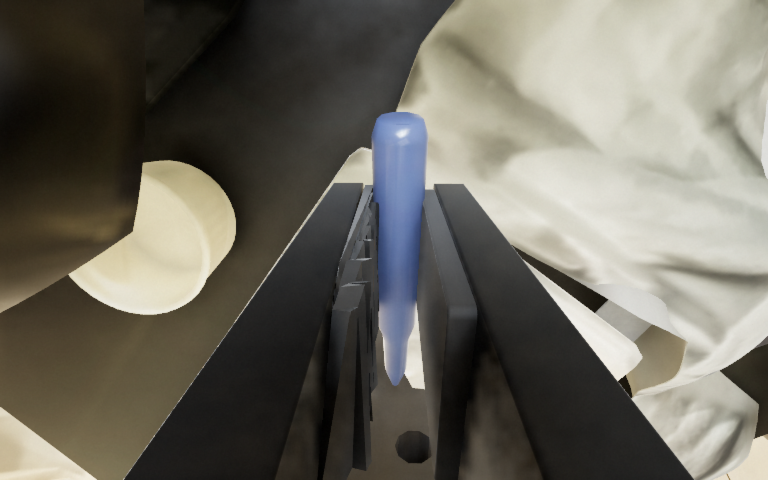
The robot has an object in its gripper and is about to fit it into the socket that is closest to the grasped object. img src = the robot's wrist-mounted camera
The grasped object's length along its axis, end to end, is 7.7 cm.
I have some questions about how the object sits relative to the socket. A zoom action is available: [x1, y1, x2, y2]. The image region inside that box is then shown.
[280, 160, 600, 480]
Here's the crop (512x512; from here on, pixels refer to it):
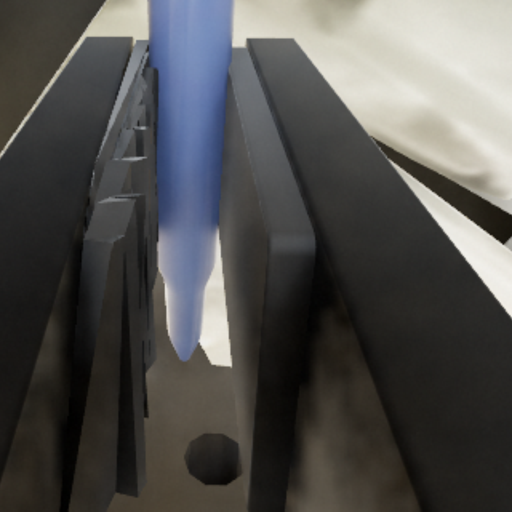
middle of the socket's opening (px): (214, 458)
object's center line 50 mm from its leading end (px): (188, 139)
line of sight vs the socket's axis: 40°
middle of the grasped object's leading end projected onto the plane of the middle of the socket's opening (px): (184, 443)
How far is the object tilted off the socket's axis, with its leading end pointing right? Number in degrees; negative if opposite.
-1
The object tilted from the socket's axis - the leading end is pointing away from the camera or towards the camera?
away
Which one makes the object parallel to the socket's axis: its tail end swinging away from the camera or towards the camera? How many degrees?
away, 15°
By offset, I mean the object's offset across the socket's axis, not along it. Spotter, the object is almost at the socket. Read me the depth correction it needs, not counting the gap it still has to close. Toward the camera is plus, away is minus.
+2.9 mm
